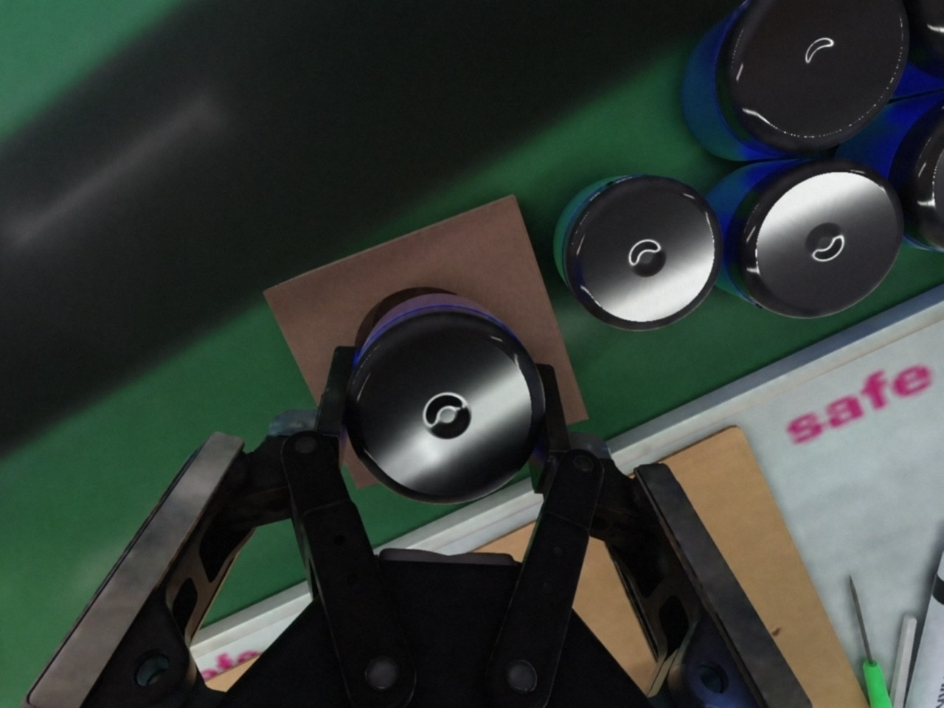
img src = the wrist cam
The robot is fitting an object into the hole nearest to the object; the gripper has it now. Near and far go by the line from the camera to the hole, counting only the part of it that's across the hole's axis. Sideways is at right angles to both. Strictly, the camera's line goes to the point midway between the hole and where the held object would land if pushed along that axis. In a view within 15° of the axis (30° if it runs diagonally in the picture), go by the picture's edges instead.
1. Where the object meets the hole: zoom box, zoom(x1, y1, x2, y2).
zoom(320, 180, 610, 470)
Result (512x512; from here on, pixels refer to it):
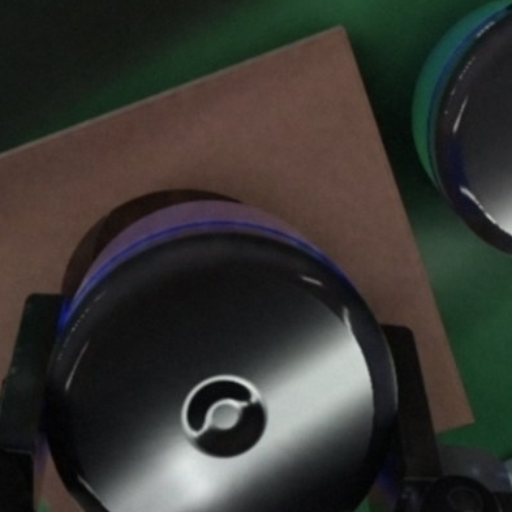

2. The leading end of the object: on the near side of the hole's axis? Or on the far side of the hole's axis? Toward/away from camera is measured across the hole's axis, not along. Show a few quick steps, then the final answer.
Leading end at (211, 338), hole at (188, 318)
Gap along the axis ≈ 15.4 mm
Pushed straight in, it lands at (218, 316)
Its miss has a component of 12.8 px to the near side
Scale that way ≈ 4.1 px/mm
Offset = 12.8 / 4.1 = 3.1 mm
Final answer: near side

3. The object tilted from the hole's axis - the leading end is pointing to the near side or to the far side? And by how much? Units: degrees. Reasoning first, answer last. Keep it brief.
Leading end at (211, 338)
50 mm back along its center line: (224, 410)
If it were straight, that would be at (177, 438)
The difference has a component of 40.2 px to the near side
At about 5.57 px/mm, that's 40.2 / 5.57 = 7.2 mm
Its rear end leans asin(7.2 / 50) = 8° that way, so its leading end points to the far side
Final answer: far side, 8 deg

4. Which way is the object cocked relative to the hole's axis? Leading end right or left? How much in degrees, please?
left, 6 deg
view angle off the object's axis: 14 deg
